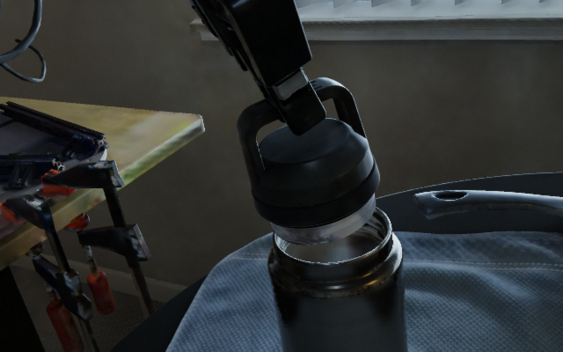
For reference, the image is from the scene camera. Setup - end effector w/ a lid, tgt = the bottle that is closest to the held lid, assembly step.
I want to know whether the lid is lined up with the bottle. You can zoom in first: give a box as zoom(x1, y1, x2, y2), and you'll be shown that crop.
zoom(230, 60, 450, 280)
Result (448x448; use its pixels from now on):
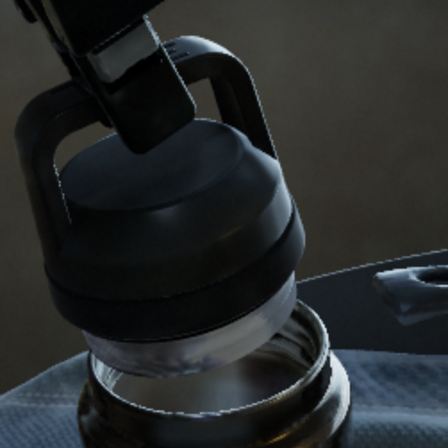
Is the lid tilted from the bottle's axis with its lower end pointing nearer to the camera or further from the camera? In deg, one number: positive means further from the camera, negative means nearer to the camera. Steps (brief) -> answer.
If it were straight, the lid would be seen about 59° from end-on
It's seen about 57° from end-on
Its tail end leans 59 - 57 = 2° nearer to the camera, so its lower end points further from the camera
=> 2
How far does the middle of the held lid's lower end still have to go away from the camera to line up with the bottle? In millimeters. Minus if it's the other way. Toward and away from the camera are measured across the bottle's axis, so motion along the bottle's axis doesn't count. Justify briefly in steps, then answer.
Lower end at [189, 308], bottle at [206, 343]
Gap along the axis ≈ 6.0 mm
Pushed straight in, it lands at [191, 325]
Its miss has a component of 20.4 px further from the camera
Scale that way ≈ 1.74 px/mm
Offset = 20.4 / 1.74 = 11.7 mm
=> -11.7
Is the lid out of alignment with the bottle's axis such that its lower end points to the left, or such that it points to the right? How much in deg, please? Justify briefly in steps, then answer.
Lower end at [189, 308]
50 mm back along its center line: [150, 170]
If it were straight, that would be at [171, 163]
The difference has a component of 21.6 px to the left
At about 3.42 px/mm, that's 21.6 / 3.42 = 6.3 mm
Its tail end leans asin(6.3 / 50) = 7° that way, so its lower end points to the right
=> Right, 7°
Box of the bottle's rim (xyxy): [92, 284, 321, 413]
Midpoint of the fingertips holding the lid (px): [148, 121]
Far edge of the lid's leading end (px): [182, 253]
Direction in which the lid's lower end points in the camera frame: [0.26, 0.84, 0.48]
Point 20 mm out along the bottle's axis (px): [199, 287]
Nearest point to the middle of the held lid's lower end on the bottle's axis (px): [204, 327]
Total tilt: 8°
